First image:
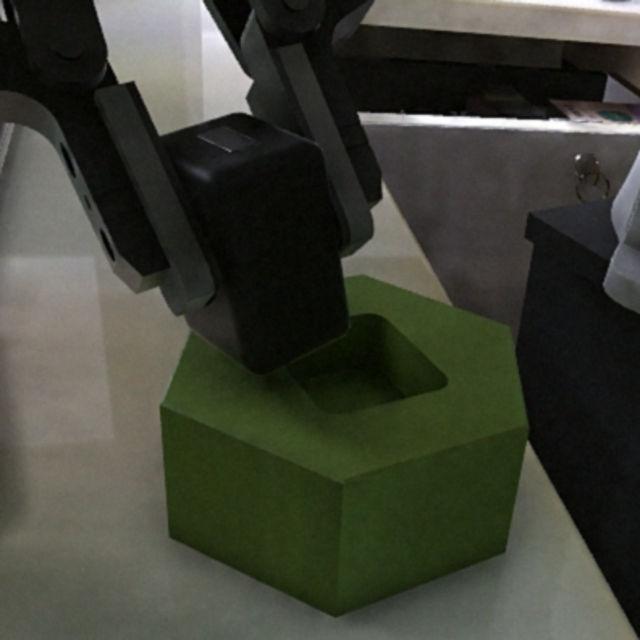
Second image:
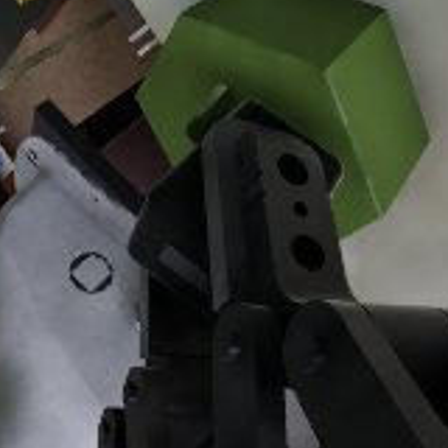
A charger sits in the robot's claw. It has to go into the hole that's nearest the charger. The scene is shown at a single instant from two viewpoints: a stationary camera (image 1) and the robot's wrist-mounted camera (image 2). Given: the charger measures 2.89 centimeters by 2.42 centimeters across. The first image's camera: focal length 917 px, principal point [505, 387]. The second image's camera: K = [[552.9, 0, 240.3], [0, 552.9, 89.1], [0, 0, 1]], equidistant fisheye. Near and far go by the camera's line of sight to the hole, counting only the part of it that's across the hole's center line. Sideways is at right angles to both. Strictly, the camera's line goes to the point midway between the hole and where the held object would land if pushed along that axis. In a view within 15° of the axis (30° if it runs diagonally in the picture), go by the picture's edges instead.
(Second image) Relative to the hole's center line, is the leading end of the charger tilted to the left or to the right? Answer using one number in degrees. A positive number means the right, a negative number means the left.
-3

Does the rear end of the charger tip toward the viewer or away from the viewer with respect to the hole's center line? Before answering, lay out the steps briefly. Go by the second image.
Leading end at [280, 158]
30 mm back along its center line: [219, 234]
If it were straight, that would be at [203, 238]
The difference has a component of 12.0 px toward the viewer
At about 2.28 px/mm, that's 12.0 / 2.28 = 5.3 mm
Its rear end leans asin(5.3 / 30) = 10° that way, so its leading end points away from the viewer
Answer: Toward

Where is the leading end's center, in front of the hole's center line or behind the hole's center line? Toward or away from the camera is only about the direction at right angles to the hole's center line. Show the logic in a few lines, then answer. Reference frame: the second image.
The second image: leading end at [280, 158], hole at [244, 152]
The first image: leading end at [270, 334], hole at [355, 359]
Let g be the gap along the axis, d the offset away from the second image's camera, and s the offset to the right in the second image
s ≈ 7.5 mm
In the second image it looks -5.1 mm out along the axis: 0.8 g + 0.6 d - 0.02 s = -5.1
In the first image it looks -17.6 mm across the axis (right is positive): 0.86 d - 0.51 s = -17.6
Solving: g = 5.8 mm, d = -16.0 mm
Answer: In front

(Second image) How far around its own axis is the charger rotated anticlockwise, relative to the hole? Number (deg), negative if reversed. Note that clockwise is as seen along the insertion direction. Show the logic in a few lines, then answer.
Across its leading end, its midline runs from [234, 125] to [326, 190]
Matched to the hole, that would run from [238, 119] to [320, 196]
So it's rolled about 10° anticlockwise
Answer: 10
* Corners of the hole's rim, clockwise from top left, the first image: [256, 333], [378, 310], [456, 385], [327, 418]
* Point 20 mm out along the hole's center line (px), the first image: [360, 275]
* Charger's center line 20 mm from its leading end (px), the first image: [251, 247]
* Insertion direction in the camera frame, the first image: [-0.14, 0.83, 0.54]
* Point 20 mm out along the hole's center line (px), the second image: [198, 197]
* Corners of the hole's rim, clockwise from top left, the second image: [221, 78], [318, 175], [264, 215], [181, 132]
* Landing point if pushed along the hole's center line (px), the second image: [292, 145]
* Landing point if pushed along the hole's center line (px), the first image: [270, 357]

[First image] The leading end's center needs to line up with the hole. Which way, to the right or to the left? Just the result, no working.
Right

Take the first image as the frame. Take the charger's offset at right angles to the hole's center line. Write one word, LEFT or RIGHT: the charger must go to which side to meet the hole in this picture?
RIGHT
